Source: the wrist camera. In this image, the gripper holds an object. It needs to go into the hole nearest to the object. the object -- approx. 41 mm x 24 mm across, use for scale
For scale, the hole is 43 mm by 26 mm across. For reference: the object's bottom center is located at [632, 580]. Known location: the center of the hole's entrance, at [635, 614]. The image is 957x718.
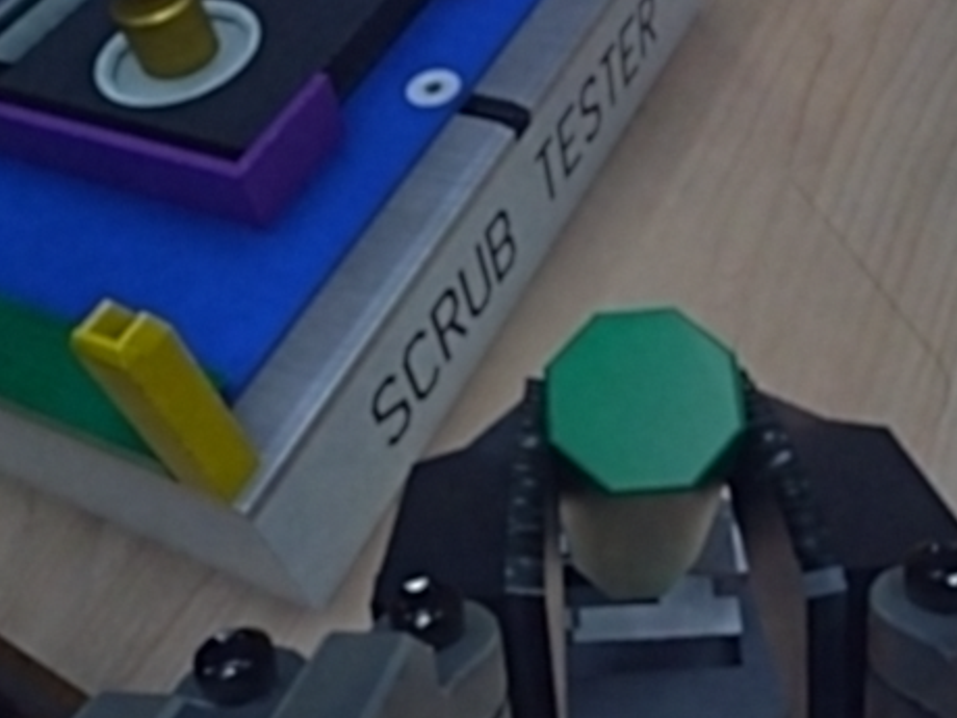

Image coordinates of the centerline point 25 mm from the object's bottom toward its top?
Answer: [634, 558]
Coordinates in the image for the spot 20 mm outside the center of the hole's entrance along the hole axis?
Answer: [628, 572]
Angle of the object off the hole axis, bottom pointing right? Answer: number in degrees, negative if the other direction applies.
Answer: -2.3
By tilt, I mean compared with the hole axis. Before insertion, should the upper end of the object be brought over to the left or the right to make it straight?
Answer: left
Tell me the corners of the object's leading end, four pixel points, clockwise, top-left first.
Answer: [529, 528], [727, 515], [741, 634], [535, 646]
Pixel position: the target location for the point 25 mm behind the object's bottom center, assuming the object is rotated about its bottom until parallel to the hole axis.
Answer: [622, 520]
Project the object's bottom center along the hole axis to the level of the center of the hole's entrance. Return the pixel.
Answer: [638, 615]
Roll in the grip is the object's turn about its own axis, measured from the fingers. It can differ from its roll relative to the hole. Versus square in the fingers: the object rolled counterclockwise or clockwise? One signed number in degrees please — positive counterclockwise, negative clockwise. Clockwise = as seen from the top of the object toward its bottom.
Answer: -0.6
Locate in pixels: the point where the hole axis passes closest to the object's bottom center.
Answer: [629, 578]
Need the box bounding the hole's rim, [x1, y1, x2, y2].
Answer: [537, 552, 743, 678]
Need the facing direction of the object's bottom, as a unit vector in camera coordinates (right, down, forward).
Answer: [0.07, 0.36, 0.93]
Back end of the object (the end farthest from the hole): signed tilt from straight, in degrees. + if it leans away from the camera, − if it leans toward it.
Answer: -17.0°
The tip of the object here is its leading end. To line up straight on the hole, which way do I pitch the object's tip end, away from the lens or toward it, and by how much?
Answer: Toward the lens, 17.0°
